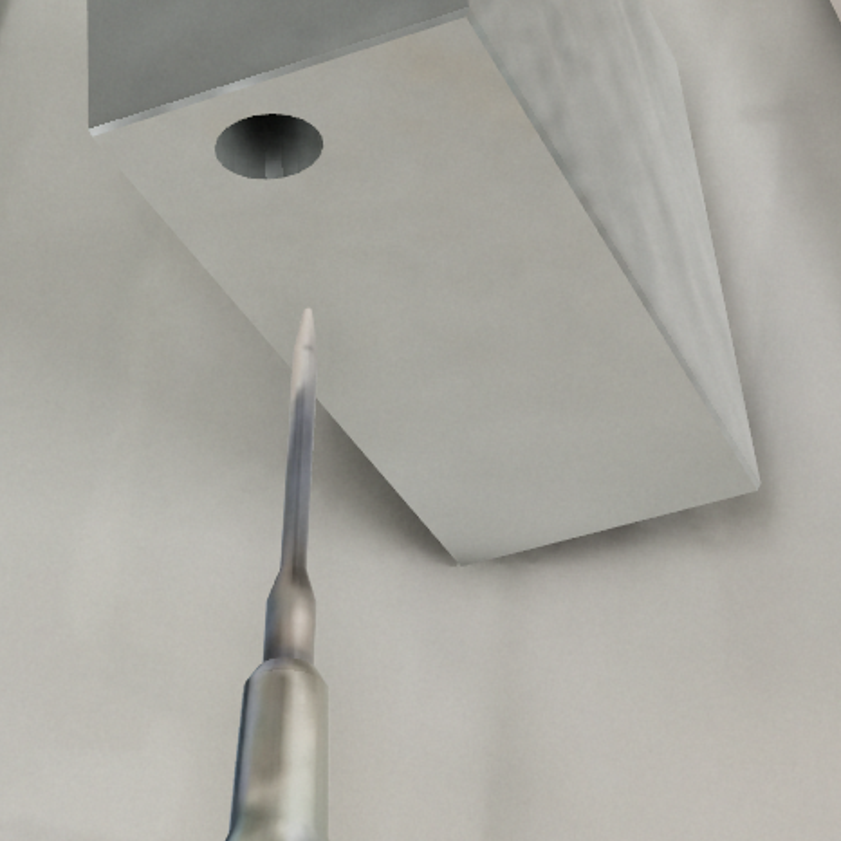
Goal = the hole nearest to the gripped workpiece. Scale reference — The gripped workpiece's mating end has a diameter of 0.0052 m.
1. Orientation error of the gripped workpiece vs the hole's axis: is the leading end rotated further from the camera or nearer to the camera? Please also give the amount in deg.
2° further

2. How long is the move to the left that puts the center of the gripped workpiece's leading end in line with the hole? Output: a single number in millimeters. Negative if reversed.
+1.8

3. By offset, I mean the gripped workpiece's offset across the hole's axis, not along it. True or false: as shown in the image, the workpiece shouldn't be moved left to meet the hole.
False

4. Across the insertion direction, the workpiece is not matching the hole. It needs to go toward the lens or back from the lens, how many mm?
Toward the lens, 3.9 mm.

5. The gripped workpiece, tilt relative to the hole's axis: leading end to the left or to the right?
Right

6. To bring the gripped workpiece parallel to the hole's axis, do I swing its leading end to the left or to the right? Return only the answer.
Left
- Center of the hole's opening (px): (269, 147)
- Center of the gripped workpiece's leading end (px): (307, 310)
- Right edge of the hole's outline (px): (323, 143)
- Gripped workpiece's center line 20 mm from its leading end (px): (292, 589)
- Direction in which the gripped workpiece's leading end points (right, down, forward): [0.05, -0.75, 0.66]
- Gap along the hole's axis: 10.4 mm
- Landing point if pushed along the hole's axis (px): (298, 180)
